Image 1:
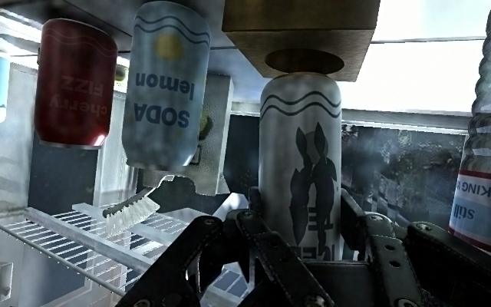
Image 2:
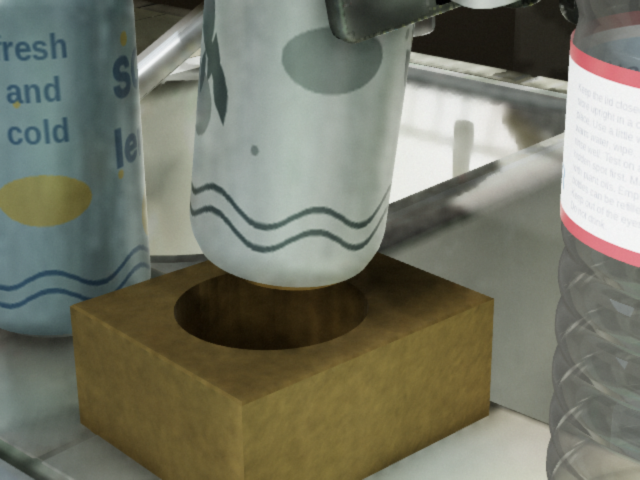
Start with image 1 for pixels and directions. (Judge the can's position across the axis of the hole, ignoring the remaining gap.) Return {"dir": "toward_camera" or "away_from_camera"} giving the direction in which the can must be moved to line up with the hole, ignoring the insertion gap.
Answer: {"dir": "away_from_camera"}
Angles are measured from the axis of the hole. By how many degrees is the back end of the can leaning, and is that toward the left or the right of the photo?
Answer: 7°, toward the right.
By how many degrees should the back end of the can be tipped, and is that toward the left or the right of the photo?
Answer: 7°, toward the left.
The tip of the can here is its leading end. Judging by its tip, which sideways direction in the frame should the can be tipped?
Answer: Right
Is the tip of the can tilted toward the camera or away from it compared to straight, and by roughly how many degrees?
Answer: Away from the camera, 3°
